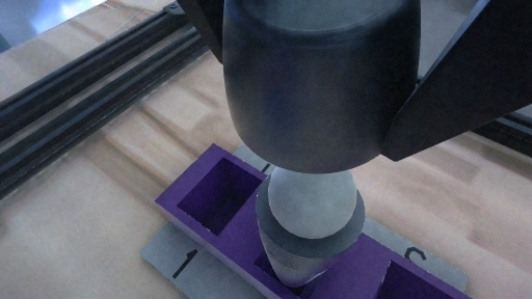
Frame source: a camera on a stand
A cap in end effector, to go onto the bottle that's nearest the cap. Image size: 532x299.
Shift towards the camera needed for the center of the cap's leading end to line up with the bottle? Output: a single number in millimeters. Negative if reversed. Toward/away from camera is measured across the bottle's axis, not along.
1.3

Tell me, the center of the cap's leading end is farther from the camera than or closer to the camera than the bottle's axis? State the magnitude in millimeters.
1.3 mm farther

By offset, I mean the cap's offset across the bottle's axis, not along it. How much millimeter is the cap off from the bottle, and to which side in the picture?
4.0 mm to the left

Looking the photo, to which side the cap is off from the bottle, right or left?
Left

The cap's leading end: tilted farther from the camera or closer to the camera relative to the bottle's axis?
Farther

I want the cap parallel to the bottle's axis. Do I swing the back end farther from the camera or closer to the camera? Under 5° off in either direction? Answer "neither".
Farther

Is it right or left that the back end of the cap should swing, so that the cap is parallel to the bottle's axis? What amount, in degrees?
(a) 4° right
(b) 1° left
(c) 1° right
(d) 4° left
a

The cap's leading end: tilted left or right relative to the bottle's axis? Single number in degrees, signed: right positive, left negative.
4

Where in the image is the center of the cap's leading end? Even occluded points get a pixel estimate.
(315, 93)

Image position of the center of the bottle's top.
(316, 169)

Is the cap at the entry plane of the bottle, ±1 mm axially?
No

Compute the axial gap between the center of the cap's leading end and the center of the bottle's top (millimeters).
33.1

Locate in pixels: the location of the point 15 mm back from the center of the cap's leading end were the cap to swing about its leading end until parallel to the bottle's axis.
(323, 41)

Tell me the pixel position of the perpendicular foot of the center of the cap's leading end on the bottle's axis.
(330, 98)

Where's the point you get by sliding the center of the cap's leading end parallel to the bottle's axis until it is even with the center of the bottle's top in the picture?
(305, 164)

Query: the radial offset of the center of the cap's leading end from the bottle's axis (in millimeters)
4.2
